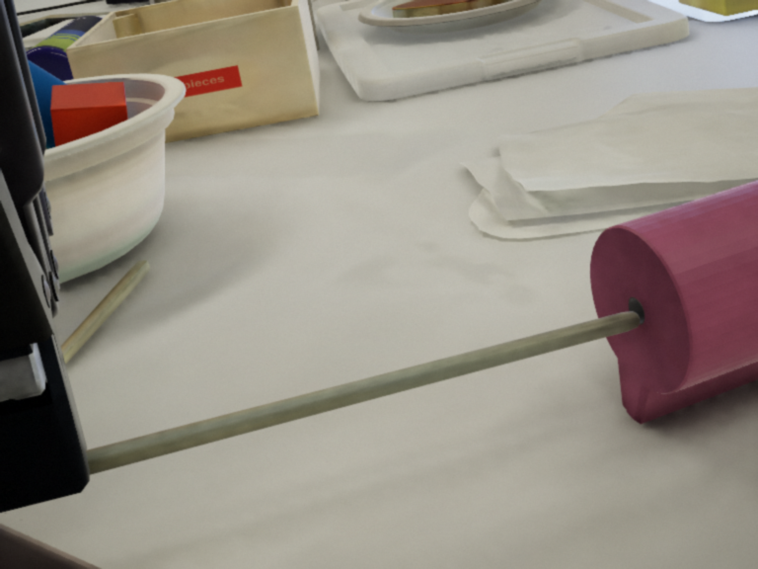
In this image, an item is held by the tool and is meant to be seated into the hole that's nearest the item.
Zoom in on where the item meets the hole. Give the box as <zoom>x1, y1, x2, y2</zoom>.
<zoom>560, 240, 680, 360</zoom>
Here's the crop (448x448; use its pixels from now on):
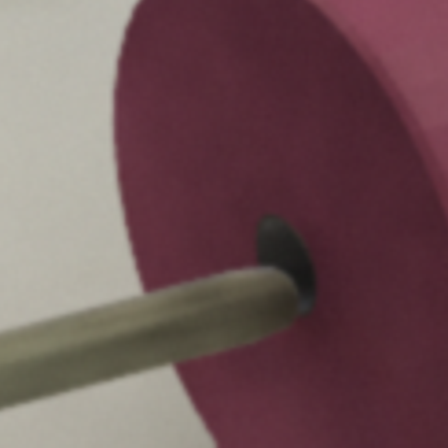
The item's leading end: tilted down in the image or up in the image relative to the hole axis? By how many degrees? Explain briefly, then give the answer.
Leading end at [288, 294]
10 mm back along its center line: [142, 333]
If it were straight, that would be at [149, 343]
The difference has a component of 12.1 px up in the image
At about 16.42 px/mm, that's 12.1 / 16.42 = 0.7 mm
Its rear end leans asin(0.7 / 10) = 4° that way, so its leading end points down in the image
Answer: 4 degrees down
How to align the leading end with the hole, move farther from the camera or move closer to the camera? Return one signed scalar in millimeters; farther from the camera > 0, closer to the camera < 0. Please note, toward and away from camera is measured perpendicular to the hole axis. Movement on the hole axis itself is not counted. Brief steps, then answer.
Leading end at [288, 294], hole at [286, 265]
Gap along the axis ≈ 0.8 mm
Pushed straight in, it lands at [299, 290]
Its miss has a component of 3.8 px closer to the camera
Scale that way ≈ 7.72 px/mm
Offset = 3.8 / 7.72 = 0.5 mm
Answer: 0.5
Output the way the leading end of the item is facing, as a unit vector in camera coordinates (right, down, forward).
[0.95, -0.23, 0.20]
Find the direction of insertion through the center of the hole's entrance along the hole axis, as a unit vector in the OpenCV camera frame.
[0.92, -0.29, 0.27]
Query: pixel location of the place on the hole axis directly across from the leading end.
[274, 269]
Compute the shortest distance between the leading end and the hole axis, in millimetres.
1.8
